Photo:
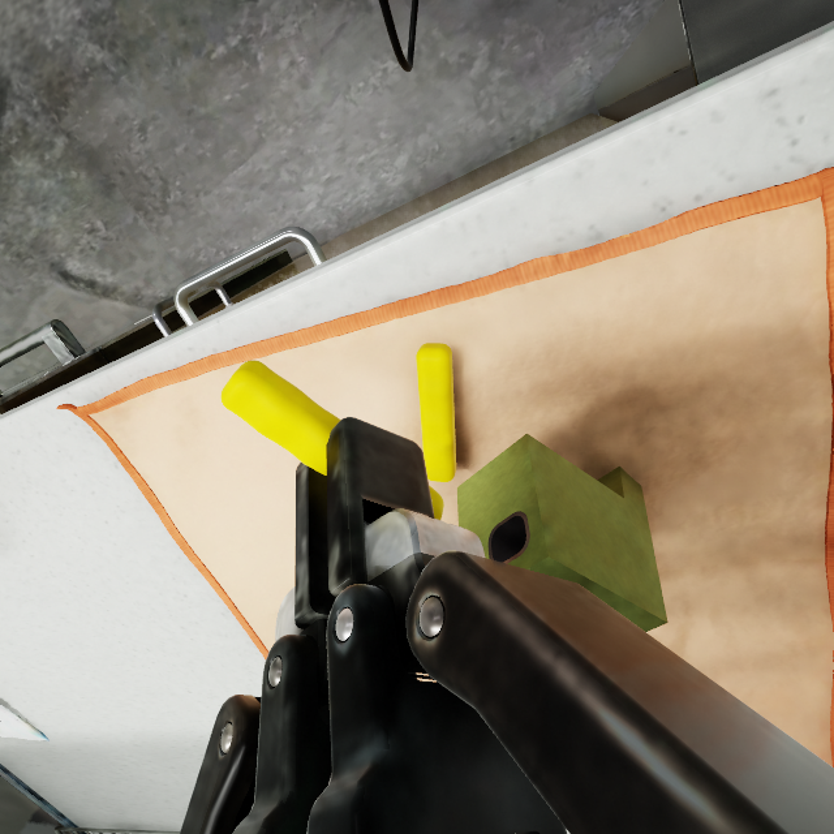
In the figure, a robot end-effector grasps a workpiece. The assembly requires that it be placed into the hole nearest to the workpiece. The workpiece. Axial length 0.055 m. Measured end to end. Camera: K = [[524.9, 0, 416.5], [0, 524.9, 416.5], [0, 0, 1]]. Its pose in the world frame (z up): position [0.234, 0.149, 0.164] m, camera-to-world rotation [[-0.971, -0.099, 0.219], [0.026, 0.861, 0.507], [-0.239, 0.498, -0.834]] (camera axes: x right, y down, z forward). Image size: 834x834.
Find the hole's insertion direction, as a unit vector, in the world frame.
[-0.73, 0.63, -0.27]

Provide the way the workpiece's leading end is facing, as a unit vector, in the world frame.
[-0.75, 0.65, -0.09]

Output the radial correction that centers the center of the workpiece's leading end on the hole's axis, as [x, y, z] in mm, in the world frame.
[-0.4, -2.4, -4.5]

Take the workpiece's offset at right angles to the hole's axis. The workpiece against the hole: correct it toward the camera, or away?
away

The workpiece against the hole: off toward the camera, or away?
toward the camera

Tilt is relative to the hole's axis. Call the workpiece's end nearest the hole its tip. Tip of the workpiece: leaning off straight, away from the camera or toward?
Toward

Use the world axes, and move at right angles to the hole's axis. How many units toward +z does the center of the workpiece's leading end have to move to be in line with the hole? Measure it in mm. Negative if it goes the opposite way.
-4.5

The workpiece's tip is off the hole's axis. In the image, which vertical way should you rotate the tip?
Up

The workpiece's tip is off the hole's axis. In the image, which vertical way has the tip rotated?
Down
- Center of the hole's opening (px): x=508, y=539
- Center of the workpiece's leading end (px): x=433, y=521
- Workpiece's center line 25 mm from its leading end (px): x=347, y=460
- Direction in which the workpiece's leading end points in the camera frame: [0.77, 0.59, 0.24]
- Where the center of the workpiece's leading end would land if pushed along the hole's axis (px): x=504, y=558
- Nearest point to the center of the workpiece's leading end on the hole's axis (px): x=439, y=501
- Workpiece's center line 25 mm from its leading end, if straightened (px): x=343, y=474
